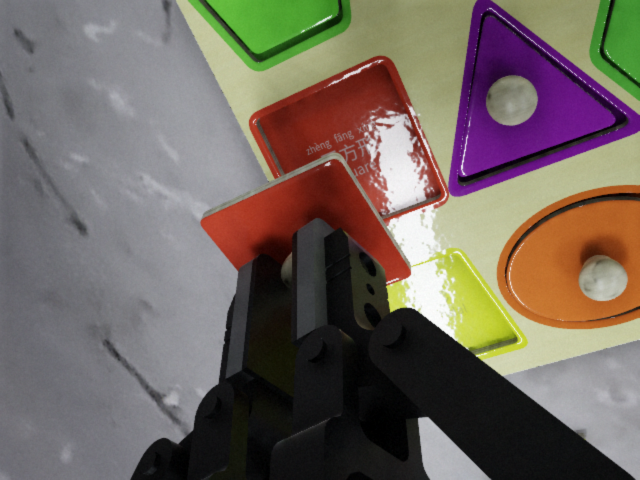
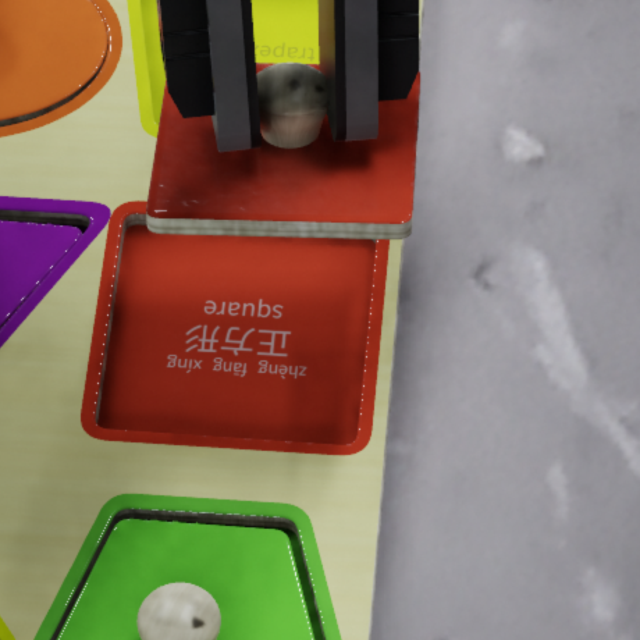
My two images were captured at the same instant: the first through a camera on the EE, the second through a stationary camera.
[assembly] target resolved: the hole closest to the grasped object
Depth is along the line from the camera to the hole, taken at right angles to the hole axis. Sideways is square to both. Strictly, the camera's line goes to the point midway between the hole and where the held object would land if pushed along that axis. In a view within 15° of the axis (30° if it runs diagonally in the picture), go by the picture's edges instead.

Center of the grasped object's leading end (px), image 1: (308, 241)
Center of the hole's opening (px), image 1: (347, 158)
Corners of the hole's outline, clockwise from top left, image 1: (252, 120), (384, 60), (444, 197), (315, 245)
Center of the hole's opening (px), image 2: (237, 325)
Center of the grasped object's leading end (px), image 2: (287, 156)
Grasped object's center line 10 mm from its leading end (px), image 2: (285, 105)
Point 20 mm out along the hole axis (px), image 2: (232, 258)
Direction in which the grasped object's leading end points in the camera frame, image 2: [0.02, 0.72, 0.69]
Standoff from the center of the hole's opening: 37 mm
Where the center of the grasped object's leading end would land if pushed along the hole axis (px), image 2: (292, 284)
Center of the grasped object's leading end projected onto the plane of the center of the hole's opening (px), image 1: (335, 194)
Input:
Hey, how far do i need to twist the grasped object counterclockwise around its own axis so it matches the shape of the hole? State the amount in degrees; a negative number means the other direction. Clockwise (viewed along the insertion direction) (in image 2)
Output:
-2
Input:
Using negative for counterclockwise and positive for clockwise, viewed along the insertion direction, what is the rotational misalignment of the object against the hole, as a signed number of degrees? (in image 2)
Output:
-2°
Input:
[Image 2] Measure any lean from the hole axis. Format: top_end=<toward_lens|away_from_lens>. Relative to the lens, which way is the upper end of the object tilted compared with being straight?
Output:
top_end=away_from_lens
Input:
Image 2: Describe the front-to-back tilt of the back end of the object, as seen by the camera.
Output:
Leaning away from the camera
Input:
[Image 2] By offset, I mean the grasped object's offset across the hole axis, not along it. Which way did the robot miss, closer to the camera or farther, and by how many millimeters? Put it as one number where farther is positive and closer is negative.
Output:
+8 mm
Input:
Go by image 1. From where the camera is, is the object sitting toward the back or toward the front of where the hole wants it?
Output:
back
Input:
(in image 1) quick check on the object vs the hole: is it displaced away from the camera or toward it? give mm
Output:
away from the camera, 12 mm
